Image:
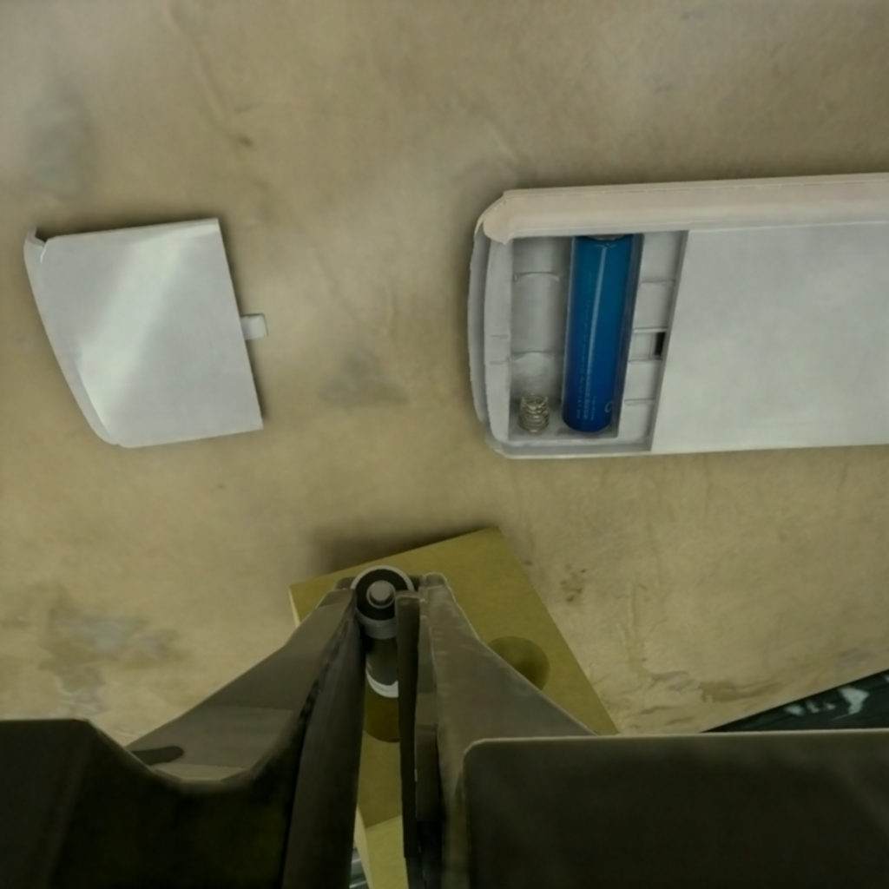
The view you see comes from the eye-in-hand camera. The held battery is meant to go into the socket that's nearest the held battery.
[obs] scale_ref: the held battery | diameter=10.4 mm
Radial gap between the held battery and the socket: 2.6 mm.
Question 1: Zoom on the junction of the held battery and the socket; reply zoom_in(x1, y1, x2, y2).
zoom_in(230, 510, 550, 830)
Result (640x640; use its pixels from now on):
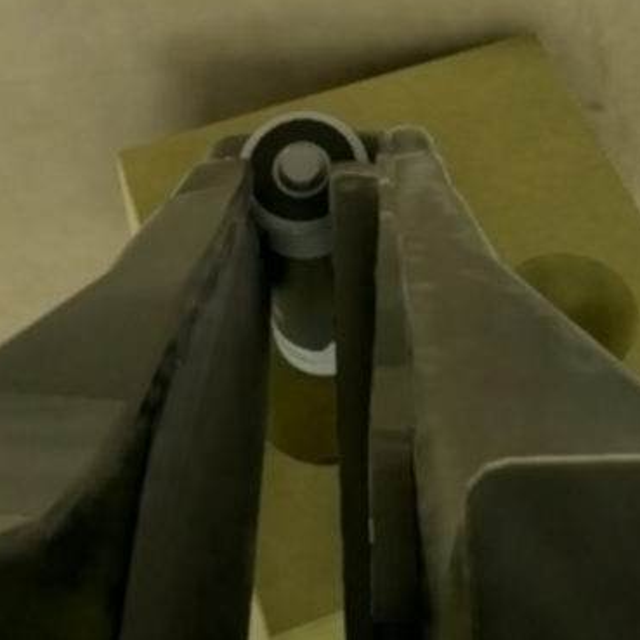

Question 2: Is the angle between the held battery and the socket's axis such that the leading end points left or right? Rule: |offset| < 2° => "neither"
neither

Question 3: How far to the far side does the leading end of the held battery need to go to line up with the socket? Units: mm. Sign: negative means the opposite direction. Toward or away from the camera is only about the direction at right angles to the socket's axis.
-4.6

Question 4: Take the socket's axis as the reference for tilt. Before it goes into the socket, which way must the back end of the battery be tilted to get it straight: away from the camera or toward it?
The back end must be tilted 17° away from the camera.

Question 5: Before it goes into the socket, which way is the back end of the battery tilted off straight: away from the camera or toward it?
The back end is tilted 17° toward the camera.

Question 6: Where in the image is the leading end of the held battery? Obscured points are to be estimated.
(326, 324)

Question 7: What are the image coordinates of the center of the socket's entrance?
(329, 393)

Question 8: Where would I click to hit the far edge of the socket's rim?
(324, 327)

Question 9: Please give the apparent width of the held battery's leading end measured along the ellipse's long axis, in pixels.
105 px

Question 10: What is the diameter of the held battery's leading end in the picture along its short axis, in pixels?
101 px

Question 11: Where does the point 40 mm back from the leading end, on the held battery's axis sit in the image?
(303, 179)

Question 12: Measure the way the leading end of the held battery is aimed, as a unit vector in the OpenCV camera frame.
[-0.01, 0.52, 0.85]

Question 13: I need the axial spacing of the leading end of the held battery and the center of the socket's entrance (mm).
5.2 mm

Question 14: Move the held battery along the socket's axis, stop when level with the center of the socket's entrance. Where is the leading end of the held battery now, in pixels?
(328, 353)

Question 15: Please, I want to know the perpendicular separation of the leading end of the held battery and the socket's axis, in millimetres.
4.6 mm
